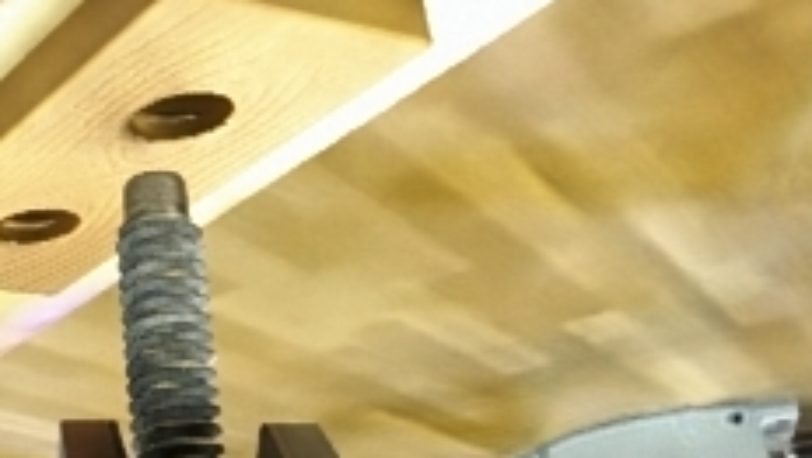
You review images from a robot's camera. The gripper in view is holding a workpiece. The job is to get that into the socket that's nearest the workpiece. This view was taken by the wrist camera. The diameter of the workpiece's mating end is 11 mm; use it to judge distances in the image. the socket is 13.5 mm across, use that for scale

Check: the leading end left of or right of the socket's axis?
Left
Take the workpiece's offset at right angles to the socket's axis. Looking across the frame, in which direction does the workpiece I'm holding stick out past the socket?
To the left.
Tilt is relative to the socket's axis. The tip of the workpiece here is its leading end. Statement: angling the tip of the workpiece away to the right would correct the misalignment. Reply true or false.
false
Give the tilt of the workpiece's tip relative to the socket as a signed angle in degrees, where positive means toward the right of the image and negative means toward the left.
+3°
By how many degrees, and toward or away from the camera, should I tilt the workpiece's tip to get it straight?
3 degrees, toward the camera.
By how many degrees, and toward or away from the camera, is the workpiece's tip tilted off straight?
3 degrees, away from the camera.
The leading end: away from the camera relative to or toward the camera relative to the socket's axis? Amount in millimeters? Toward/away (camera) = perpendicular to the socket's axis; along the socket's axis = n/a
Away, 5.3 mm
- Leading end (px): (153, 182)
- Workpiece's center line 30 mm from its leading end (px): (173, 396)
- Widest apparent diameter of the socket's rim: 107 px
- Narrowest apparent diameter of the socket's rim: 46 px
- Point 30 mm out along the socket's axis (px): (218, 336)
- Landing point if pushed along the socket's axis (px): (147, 142)
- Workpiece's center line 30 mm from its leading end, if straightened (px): (187, 398)
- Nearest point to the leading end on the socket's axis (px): (188, 159)
